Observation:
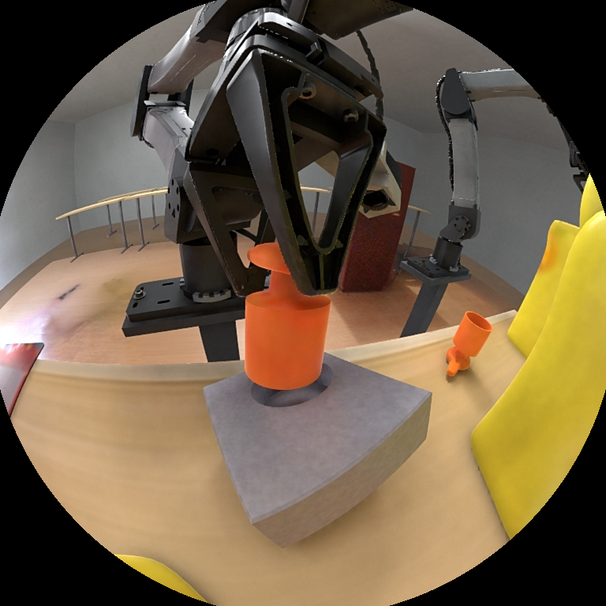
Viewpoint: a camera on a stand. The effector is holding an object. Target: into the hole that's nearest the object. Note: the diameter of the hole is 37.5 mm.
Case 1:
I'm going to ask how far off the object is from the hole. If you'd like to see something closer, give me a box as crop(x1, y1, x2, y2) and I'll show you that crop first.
crop(180, 200, 410, 430)
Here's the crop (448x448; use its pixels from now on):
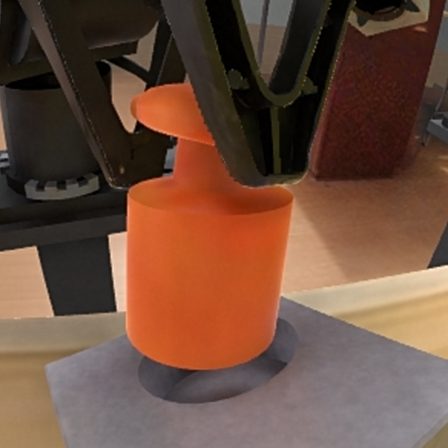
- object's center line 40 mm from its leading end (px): (204, 144)
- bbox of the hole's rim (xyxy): [138, 312, 298, 403]
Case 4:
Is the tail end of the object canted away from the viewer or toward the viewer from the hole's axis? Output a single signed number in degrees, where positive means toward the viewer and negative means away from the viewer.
7
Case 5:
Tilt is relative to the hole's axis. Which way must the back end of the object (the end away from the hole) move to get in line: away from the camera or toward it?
Away from the camera
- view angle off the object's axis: 58 degrees
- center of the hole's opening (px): (216, 351)
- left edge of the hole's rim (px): (137, 372)
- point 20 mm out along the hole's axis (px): (194, 272)
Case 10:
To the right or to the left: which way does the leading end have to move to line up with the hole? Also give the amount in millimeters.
right, 1.8 mm
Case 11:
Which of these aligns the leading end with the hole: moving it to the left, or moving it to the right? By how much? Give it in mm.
right, 1.8 mm
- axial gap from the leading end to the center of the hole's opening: 7.2 mm
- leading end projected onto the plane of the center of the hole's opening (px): (208, 351)
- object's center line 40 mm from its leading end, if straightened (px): (153, 148)
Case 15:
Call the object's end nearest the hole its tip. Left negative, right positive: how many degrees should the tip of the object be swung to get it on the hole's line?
14°
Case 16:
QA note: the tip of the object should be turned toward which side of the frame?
Right
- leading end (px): (200, 324)
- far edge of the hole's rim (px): (206, 318)
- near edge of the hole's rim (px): (231, 398)
